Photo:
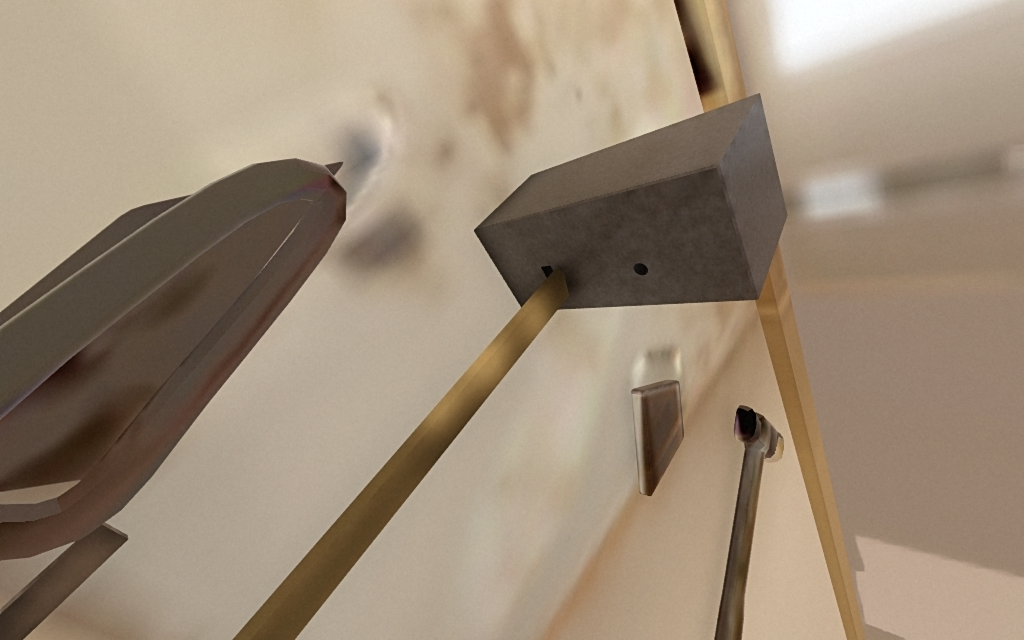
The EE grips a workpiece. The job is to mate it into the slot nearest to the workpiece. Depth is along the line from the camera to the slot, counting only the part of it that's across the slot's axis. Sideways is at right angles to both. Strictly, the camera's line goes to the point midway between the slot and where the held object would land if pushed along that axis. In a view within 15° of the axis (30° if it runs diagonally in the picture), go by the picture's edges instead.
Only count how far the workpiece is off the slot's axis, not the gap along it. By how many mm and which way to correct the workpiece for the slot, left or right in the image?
2.8 mm left
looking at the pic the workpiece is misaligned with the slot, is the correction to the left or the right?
to the left
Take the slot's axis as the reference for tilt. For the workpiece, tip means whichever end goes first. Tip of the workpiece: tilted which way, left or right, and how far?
2° to the right
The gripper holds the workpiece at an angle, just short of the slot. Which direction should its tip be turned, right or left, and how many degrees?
Left, 2 degrees
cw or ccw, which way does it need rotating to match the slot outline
ccw
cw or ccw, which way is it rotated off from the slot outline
cw
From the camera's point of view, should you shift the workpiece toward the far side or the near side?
The far side
